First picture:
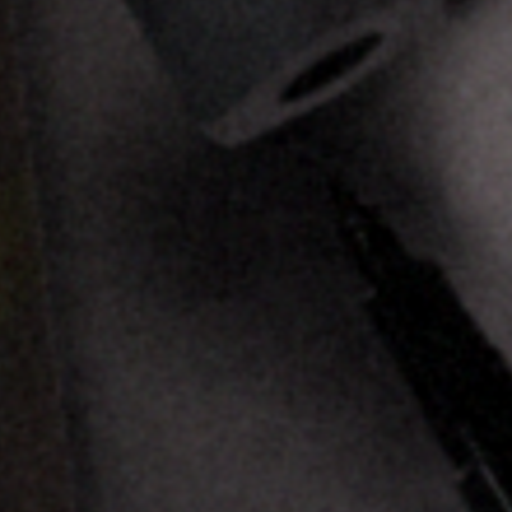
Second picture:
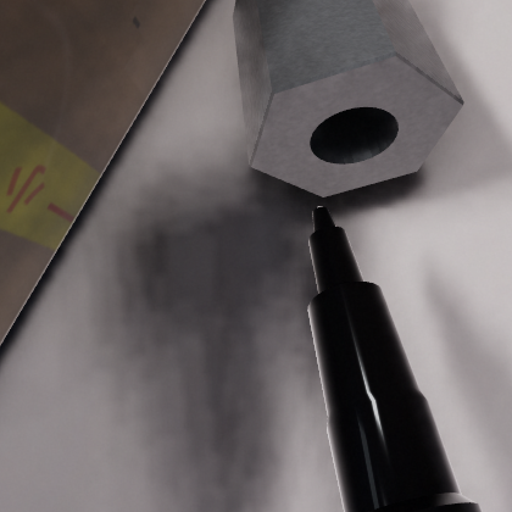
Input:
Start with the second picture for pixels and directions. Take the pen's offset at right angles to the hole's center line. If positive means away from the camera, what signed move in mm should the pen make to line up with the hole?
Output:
-1.2 mm
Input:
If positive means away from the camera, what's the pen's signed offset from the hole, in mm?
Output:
+1.2 mm
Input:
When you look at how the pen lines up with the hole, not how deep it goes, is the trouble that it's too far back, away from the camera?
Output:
Yes
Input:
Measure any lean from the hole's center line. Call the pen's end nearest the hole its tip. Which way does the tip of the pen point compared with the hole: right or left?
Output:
Left
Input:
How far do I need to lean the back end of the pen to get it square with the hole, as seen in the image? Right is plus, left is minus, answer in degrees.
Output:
-3.3°
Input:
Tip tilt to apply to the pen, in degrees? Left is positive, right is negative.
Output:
-3.3°
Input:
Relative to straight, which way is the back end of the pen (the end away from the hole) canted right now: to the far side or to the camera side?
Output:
Camera side
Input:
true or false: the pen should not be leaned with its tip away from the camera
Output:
true
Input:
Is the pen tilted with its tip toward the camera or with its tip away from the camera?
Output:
It's tilted 4.4° with its tip away from the camera.
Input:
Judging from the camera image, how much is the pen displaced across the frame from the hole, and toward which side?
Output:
8.2 mm toward the left
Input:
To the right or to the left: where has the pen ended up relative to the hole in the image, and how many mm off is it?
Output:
To the left, 8.2 mm
